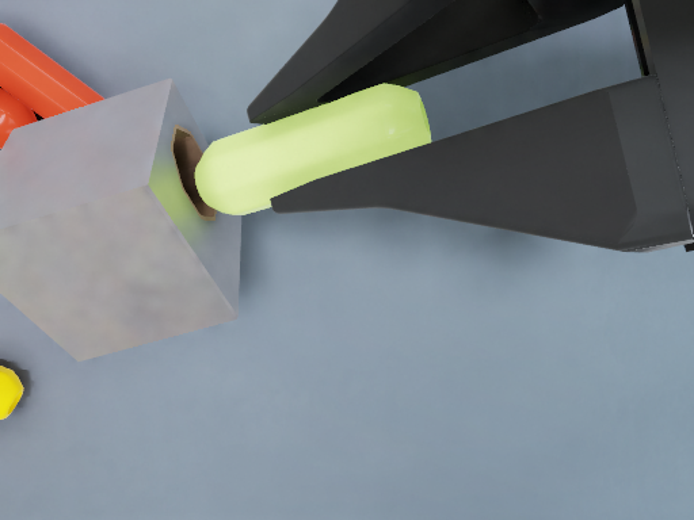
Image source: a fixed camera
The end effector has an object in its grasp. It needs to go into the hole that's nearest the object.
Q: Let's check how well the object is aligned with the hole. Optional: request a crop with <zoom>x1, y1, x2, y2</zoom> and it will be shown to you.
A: <zoom>110, 50, 470, 410</zoom>
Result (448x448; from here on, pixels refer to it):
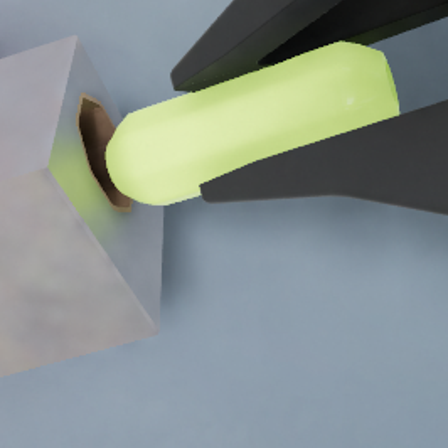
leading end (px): (121, 169)
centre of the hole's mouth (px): (107, 154)
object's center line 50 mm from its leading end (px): (366, 91)
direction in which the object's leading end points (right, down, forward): [-0.93, 0.23, 0.29]
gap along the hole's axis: 1.4 mm
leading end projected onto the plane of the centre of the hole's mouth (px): (114, 171)
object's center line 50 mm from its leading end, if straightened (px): (369, 94)
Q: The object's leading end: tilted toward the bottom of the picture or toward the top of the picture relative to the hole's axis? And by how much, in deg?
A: down, 1°
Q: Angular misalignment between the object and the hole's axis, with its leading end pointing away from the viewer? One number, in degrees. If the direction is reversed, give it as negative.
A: 10
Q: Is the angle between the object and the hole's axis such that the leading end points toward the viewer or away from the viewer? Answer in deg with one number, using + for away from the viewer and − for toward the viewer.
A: 10
